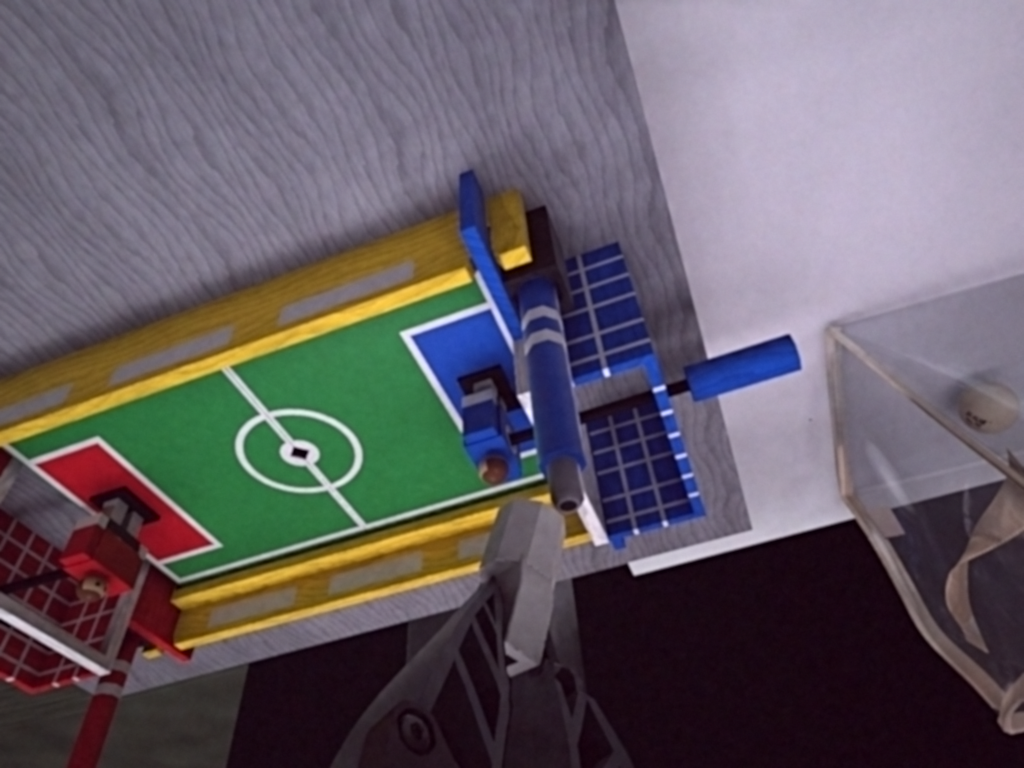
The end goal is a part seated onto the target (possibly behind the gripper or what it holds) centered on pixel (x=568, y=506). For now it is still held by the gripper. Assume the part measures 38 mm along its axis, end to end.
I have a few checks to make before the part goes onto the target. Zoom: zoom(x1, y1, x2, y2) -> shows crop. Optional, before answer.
zoom(440, 420, 650, 630)
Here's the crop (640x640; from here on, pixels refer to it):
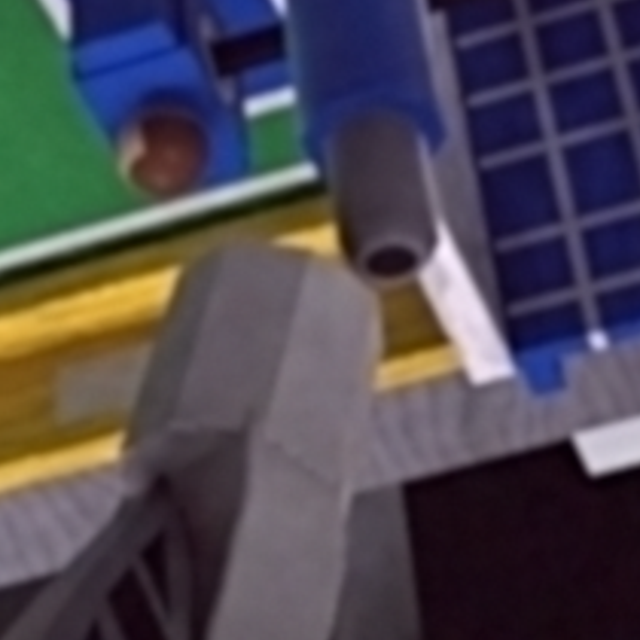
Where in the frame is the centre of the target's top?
(392, 262)
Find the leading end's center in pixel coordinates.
(280, 308)
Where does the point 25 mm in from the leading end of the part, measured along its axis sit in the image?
(205, 583)
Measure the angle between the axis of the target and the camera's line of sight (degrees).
52°
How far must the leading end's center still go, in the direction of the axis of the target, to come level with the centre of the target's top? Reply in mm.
6 mm
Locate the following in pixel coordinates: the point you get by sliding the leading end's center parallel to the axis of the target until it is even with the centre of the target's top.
(275, 252)
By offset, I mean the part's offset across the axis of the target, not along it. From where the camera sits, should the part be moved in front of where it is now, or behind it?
behind
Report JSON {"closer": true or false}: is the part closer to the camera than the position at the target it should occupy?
{"closer": true}
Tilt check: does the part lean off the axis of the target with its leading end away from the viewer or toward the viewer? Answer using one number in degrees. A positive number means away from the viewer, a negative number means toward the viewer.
+4
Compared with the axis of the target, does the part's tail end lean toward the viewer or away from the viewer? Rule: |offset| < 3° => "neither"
toward
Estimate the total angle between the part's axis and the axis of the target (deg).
17°
